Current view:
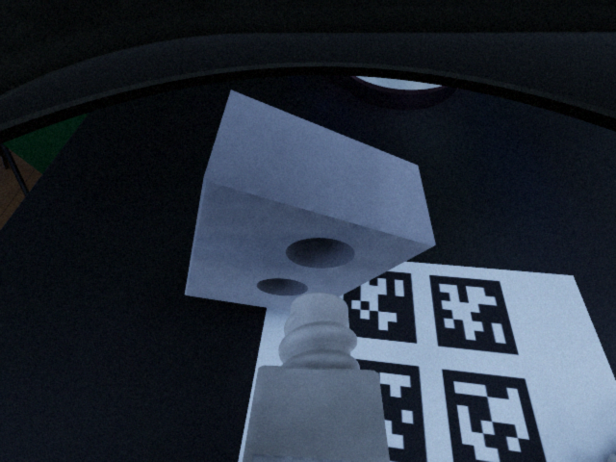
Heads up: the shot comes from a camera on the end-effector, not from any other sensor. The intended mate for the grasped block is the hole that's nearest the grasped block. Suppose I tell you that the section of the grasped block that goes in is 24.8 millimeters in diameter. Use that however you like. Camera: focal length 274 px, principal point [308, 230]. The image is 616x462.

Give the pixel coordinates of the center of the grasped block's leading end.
[319, 307]
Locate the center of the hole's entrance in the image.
[320, 254]
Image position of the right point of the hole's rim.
[354, 255]
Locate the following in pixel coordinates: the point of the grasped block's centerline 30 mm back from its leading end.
[317, 405]
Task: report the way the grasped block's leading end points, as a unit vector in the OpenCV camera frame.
[0.05, -0.70, 0.72]
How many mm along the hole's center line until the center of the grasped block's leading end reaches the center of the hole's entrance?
20.1 mm
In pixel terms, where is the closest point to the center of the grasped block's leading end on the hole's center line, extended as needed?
[318, 306]
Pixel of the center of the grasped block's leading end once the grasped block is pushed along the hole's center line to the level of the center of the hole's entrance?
[320, 255]
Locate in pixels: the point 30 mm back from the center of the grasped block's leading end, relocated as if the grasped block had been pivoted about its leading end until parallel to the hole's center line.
[317, 408]
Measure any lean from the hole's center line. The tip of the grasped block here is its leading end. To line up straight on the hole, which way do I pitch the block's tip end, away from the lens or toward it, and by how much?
Toward the lens, 15°
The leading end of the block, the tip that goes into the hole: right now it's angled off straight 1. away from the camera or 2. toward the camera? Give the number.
1
